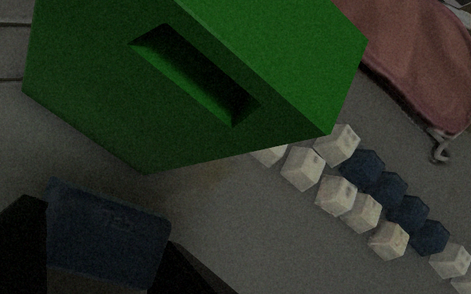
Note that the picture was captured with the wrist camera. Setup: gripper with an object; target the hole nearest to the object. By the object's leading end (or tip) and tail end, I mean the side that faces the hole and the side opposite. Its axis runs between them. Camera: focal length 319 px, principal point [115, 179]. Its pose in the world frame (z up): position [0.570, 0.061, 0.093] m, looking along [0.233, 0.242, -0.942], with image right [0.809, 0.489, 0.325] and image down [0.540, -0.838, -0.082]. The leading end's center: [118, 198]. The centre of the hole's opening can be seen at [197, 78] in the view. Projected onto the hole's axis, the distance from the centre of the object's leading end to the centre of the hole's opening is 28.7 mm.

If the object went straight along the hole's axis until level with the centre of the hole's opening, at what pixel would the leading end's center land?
[180, 89]
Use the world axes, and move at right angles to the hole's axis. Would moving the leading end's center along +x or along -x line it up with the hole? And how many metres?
-x, 0.0001 m
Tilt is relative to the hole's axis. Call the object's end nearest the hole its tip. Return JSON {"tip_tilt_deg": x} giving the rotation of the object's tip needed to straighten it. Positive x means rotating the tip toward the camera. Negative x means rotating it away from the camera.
{"tip_tilt_deg": -13}
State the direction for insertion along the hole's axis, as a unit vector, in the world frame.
[0.00, 1.00, 0.00]
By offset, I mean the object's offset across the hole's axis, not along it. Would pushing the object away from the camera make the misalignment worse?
Yes
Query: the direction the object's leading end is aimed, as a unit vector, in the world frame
[-0.23, 0.96, 0.16]
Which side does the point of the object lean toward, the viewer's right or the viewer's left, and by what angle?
The viewer's left, 10°
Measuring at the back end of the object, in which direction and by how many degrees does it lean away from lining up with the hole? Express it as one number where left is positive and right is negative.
-10°
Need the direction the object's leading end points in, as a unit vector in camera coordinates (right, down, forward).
[0.33, -0.94, 0.02]
